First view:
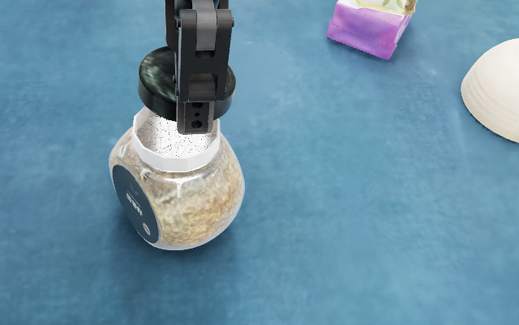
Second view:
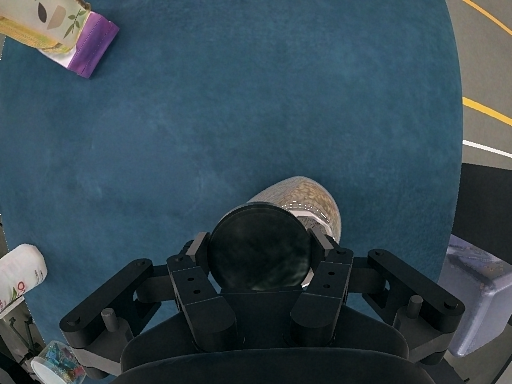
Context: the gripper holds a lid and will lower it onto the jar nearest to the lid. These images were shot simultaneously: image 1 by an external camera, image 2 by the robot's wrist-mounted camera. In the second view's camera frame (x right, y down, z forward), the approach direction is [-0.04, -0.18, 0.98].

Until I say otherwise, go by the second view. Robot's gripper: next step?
Tilt the lid's tail end 6 degrees further from the camera, pivoting on its leading end. Move the lid 2.33 cm to the right and 1.42 cm further from the camera. Then push it straight on.
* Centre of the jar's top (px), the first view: (176, 126)
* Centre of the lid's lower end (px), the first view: (185, 91)
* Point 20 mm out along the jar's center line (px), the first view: (176, 103)
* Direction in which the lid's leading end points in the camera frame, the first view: [-0.21, 0.69, 0.70]
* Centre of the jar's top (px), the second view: (297, 254)
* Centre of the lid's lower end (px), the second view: (259, 250)
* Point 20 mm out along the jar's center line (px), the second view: (304, 268)
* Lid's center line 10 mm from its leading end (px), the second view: (259, 255)
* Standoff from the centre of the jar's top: 0.58 cm
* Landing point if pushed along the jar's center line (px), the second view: (259, 246)
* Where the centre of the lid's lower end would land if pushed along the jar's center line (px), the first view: (185, 98)
